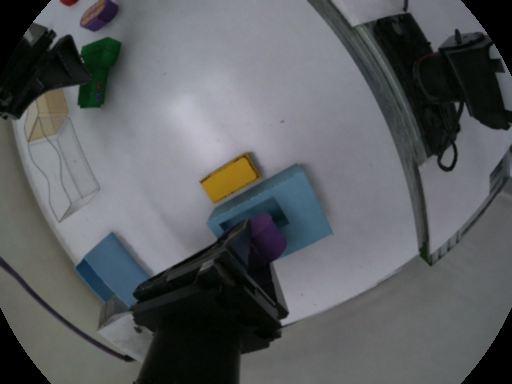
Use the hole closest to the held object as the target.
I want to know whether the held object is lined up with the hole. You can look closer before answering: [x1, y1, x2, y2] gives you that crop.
[170, 160, 320, 310]
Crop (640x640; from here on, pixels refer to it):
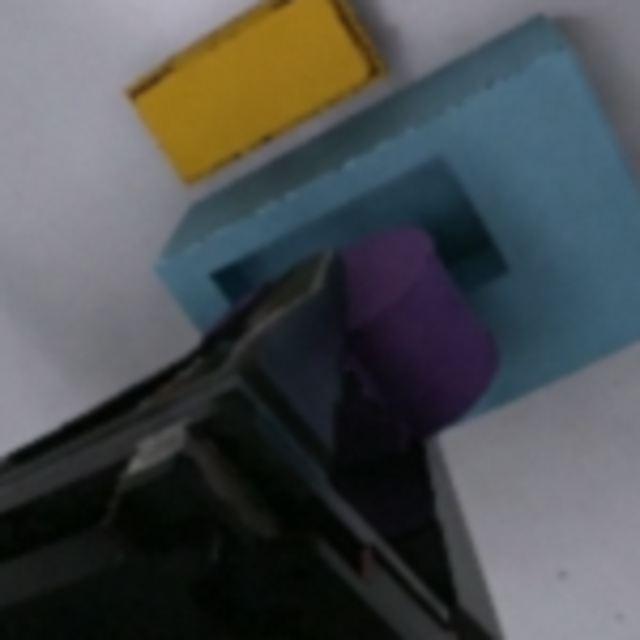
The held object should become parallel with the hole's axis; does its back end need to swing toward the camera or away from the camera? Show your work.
If it were straight, the held object would be seen about 30° from end-on
It's seen about 37° from end-on
Its back end leans 37 - 30 = 7° away from the camera, so its leading end points toward the camera
Final answer: Toward
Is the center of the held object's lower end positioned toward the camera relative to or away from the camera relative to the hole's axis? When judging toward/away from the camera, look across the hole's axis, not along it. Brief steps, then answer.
Leading end at [356, 306], hole at [357, 274]
Gap along the axis ≈ 5.1 mm
Pushed straight in, it lands at [357, 295]
Its miss has a component of 21.5 px away from the camera
Scale that way ≈ 3.48 px/mm
Offset = 21.5 / 3.48 = 6.2 mm
Final answer: Away
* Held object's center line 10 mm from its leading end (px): [349, 330]
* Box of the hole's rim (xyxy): [208, 151, 511, 378]
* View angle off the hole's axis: 28°
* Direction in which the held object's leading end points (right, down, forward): [0.15, -0.40, 0.90]
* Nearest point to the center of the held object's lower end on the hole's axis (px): [356, 284]
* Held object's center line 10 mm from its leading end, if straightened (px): [353, 327]
